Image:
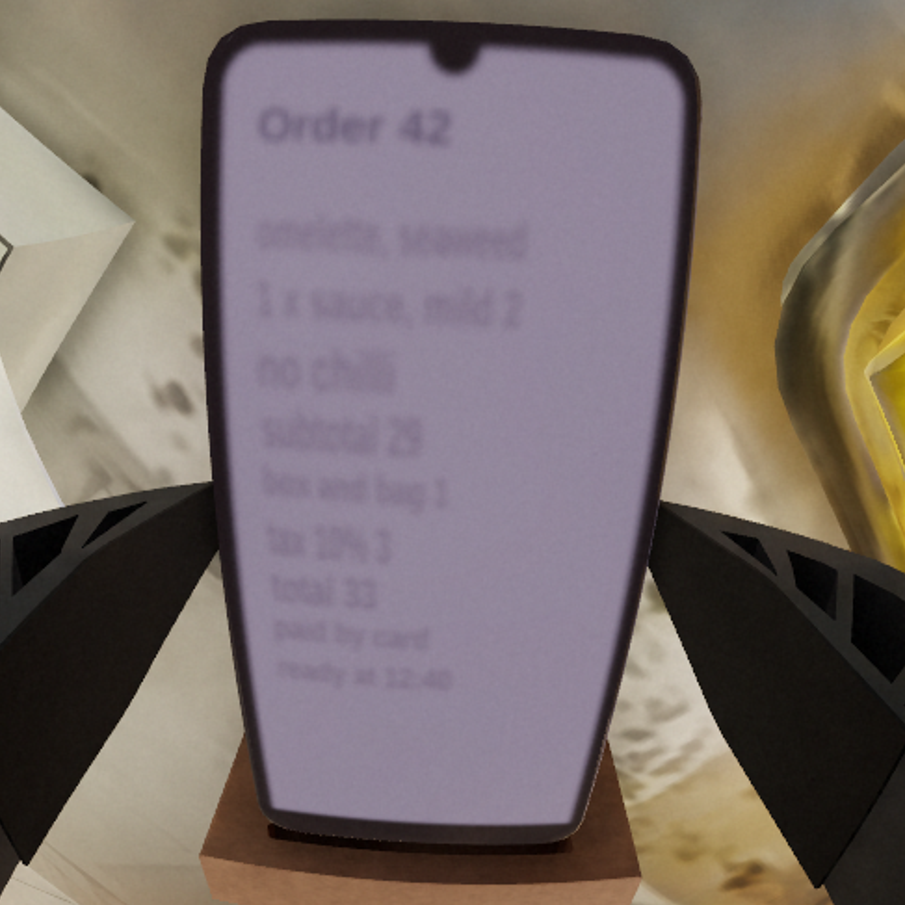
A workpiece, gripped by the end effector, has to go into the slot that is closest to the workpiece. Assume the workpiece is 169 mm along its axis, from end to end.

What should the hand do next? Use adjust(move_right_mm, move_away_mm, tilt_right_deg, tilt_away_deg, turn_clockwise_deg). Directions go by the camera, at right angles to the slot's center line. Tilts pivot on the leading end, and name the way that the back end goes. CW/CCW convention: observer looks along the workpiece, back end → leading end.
adjust(0.3, 4.9, 0, 2, 0)
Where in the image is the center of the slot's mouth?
(419, 840)
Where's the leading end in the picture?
(418, 835)
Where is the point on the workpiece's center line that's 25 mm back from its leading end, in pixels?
(421, 774)
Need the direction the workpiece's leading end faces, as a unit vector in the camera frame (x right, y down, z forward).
[-0.04, 0.98, 0.19]
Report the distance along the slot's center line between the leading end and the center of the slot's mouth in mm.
9.2 mm
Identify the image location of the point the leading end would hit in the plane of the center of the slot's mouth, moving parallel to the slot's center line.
(417, 855)
